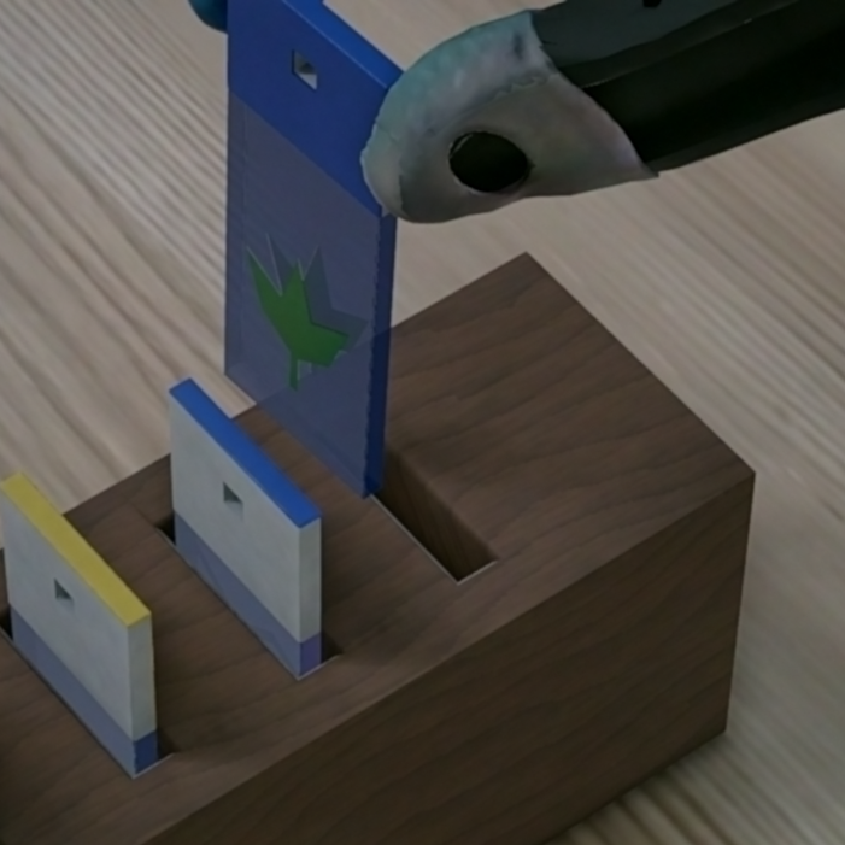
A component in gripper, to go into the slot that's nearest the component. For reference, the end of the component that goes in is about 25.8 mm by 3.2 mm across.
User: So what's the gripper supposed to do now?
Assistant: Tilt the component's top 3° away from the viewer, pivoting on its bottom. Turn it 6° clockwise, as seen from its top. Move the component 12.8 mm to the right and 7.4 mm toward the viewer. Then guide it straight in.
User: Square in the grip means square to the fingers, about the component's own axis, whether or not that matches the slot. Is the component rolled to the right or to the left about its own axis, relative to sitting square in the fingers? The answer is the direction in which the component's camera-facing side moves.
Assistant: Right
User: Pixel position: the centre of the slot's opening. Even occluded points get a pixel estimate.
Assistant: (405, 495)
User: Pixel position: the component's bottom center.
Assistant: (301, 430)
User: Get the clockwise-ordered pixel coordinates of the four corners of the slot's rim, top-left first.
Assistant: (313, 434), (355, 410), (499, 557), (457, 582)
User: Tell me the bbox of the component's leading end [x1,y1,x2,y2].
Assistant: [222, 361, 382, 501]
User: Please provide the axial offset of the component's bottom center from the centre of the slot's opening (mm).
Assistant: 3.3 mm
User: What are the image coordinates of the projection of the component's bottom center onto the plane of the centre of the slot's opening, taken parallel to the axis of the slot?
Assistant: (302, 448)
